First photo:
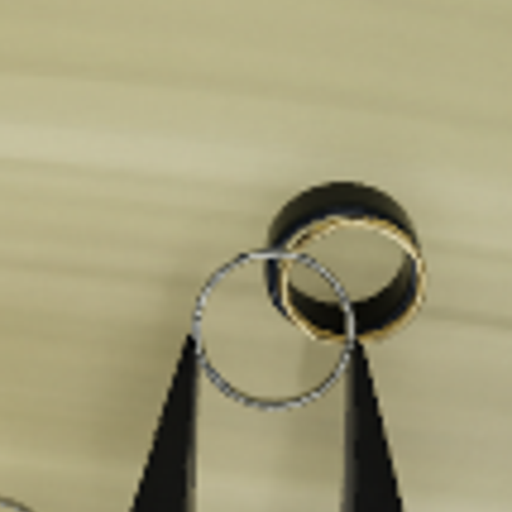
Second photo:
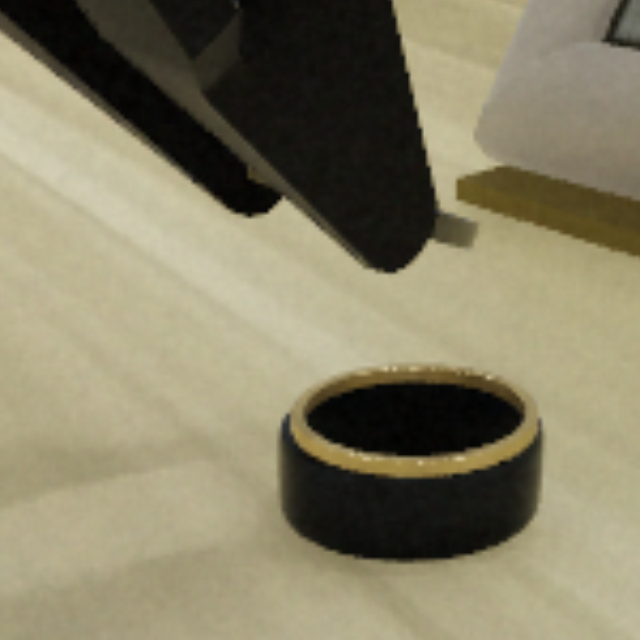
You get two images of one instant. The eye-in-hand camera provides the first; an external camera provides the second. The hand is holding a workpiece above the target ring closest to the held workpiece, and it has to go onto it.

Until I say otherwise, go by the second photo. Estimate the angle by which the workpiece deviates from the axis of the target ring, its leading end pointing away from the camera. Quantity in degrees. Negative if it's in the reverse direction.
-16
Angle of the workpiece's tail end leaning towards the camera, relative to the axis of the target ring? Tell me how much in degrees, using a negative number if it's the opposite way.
-16
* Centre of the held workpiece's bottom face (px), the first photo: (273, 328)
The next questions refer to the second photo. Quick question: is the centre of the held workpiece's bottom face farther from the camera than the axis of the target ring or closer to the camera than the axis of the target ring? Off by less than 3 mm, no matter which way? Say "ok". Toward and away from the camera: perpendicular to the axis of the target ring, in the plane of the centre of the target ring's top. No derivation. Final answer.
Farther
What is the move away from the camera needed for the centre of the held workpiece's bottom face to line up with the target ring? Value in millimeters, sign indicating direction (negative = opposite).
-10.7
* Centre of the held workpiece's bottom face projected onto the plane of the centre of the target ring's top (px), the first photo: (273, 271)
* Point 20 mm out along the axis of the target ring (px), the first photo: (364, 372)
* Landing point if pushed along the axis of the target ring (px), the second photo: (358, 362)
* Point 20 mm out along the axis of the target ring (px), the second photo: (417, 180)
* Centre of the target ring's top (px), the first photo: (353, 287)
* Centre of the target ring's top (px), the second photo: (413, 407)
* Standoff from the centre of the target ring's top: 14.0 mm
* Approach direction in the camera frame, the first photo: [0.09, -0.62, 0.78]
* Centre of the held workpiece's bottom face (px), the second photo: (358, 214)
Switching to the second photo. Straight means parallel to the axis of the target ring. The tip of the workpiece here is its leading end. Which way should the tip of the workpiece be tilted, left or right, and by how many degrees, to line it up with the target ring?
Right, 20 degrees
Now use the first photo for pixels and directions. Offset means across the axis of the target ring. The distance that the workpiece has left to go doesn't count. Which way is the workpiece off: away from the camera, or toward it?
toward
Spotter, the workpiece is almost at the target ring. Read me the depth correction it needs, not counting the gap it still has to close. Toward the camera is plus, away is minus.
-3.5 mm
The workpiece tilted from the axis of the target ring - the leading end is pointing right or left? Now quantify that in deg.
2 degrees left
